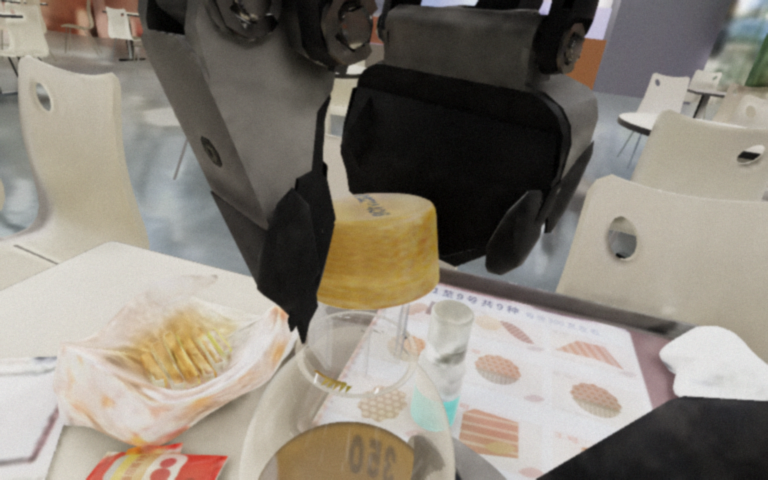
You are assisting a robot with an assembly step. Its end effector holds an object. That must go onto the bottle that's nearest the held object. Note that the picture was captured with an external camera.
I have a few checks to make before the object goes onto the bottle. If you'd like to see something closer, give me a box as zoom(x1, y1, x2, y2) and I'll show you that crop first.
zoom(270, 160, 510, 400)
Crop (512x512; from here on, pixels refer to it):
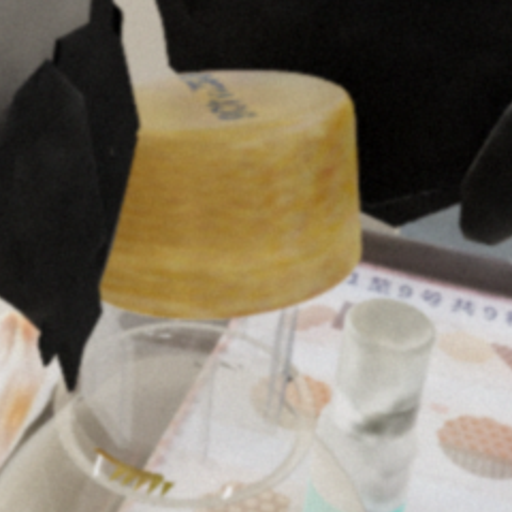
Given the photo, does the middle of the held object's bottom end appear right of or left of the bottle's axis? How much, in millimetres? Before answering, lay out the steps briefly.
Leading end at (220, 258), bottle at (194, 292)
Gap along the axis ≈ 5.9 mm
Pushed straight on, it lands at (215, 305)
Its miss has a component of 21.8 px right
Scale that way ≈ 9.3 px/mm
Offset = 21.8 / 9.3 = 2.3 mm
Final answer: right, 2.3 mm
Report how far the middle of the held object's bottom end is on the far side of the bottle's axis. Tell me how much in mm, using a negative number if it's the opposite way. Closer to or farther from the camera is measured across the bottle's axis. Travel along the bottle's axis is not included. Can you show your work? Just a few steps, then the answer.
Leading end at (220, 258), bottle at (194, 292)
Gap along the axis ≈ 5.9 mm
Pushed straight on, it lands at (215, 305)
Its miss has a component of 10.9 px toward the camera
Scale that way ≈ 5.39 px/mm
Offset = 10.9 / 5.39 = 2.0 mm
Final answer: -2.0
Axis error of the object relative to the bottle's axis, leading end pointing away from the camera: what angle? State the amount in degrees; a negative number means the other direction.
-10
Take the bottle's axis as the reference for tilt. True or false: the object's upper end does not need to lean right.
false
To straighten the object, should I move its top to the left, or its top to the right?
Top to the right
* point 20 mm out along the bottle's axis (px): (209, 125)
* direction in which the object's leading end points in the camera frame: [0.06, 0.95, 0.30]
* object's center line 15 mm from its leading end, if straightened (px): (233, 127)
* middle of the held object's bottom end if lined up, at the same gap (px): (198, 246)
